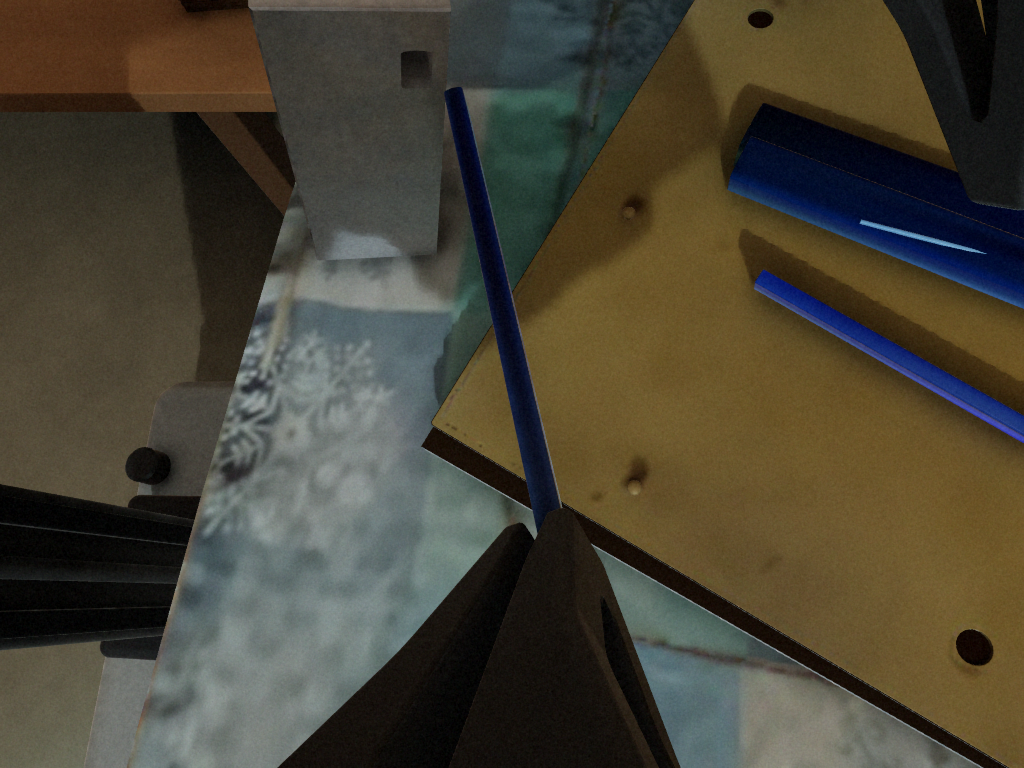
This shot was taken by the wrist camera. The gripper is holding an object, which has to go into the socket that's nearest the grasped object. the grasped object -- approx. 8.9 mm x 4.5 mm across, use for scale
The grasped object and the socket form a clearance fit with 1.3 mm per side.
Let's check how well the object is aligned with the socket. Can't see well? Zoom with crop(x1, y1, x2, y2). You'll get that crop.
crop(330, 0, 570, 240)
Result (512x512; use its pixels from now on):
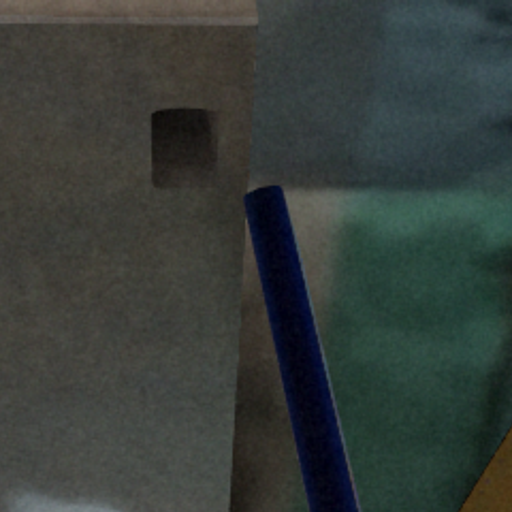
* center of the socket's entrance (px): [184, 149]
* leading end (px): [270, 219]
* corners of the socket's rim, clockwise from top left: [150, 107], [219, 107], [216, 188], [152, 188]
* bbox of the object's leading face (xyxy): [240, 180, 299, 256]
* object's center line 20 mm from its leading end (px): [299, 348]
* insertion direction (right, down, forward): [-0.13, -0.94, 0.31]
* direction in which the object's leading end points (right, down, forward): [-0.19, -0.86, 0.47]
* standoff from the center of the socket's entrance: 6.1 mm
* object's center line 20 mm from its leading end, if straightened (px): [291, 373]
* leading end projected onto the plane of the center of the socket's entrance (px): [264, 174]
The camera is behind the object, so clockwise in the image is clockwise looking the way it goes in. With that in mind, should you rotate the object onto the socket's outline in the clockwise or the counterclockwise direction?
Rotate it in the clockwise direction.
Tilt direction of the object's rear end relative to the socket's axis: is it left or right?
right
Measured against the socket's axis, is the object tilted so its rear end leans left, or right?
right
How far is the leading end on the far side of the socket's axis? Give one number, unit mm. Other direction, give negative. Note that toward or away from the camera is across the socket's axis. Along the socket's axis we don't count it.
4.9
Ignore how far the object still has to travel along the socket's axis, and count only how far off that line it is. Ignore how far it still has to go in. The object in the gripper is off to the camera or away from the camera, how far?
Away from the camera, 4.9 mm.
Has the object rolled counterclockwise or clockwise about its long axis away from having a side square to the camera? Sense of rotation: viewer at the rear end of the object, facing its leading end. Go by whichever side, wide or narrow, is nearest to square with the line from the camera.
counterclockwise
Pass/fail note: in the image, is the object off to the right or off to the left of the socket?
Off to the right
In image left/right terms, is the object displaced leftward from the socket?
No
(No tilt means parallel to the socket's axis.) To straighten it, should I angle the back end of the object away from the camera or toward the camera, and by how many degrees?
Away from the camera, 10 degrees
